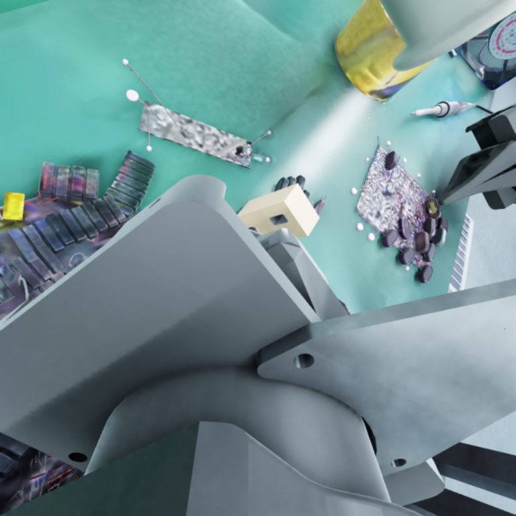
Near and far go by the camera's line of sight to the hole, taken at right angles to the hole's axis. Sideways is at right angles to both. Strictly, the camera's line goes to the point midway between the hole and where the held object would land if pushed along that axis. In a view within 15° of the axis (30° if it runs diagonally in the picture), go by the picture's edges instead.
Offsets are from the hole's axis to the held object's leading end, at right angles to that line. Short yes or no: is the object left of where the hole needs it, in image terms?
Yes
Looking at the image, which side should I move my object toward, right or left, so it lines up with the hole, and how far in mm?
Right, 7.1 mm
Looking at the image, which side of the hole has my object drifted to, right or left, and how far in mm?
Left, 7.1 mm
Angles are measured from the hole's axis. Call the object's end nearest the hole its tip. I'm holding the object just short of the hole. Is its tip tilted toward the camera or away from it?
Toward the camera.
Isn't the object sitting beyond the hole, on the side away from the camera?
No
